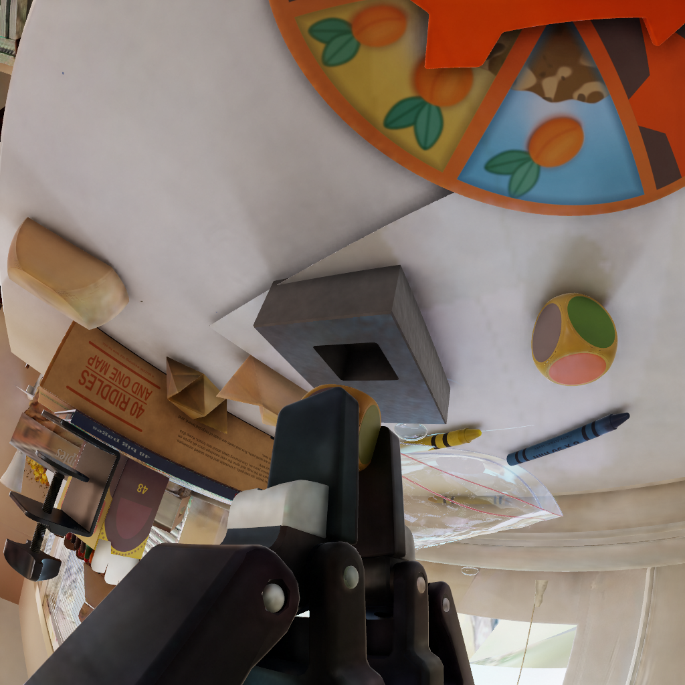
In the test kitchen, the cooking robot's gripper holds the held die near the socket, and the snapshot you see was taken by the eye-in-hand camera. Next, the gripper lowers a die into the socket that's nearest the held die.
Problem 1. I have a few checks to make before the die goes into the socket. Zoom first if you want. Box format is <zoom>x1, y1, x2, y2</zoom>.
<zoom>290, 270, 460, 440</zoom>
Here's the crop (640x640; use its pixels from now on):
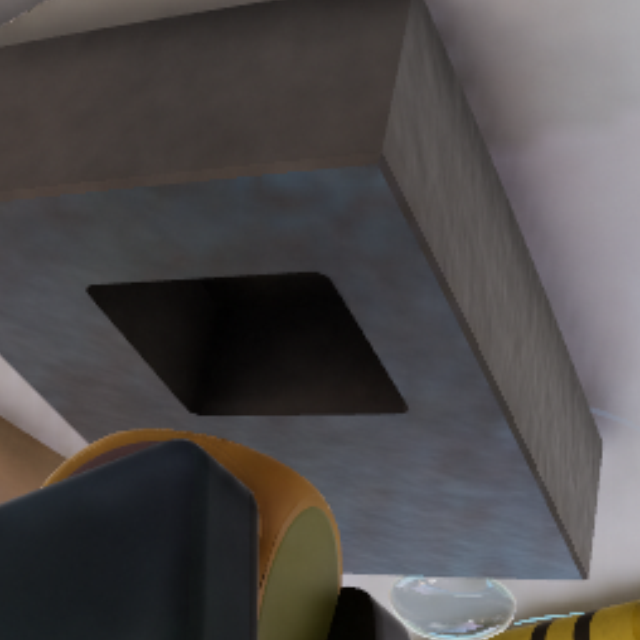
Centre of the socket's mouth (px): (251, 351)
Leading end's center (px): (216, 486)
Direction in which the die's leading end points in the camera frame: [0.29, -0.81, 0.52]
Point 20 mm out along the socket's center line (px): (193, 578)
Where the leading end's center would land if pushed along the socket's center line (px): (250, 352)
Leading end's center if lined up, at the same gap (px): (217, 486)
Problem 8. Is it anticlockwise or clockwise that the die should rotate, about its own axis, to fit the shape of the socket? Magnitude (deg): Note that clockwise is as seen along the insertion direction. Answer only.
6 degrees anticlockwise
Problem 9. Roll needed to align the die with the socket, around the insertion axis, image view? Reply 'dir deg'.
ccw 6
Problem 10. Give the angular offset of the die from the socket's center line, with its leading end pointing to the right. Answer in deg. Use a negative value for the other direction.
4
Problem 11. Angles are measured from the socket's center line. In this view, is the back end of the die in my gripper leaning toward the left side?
Yes
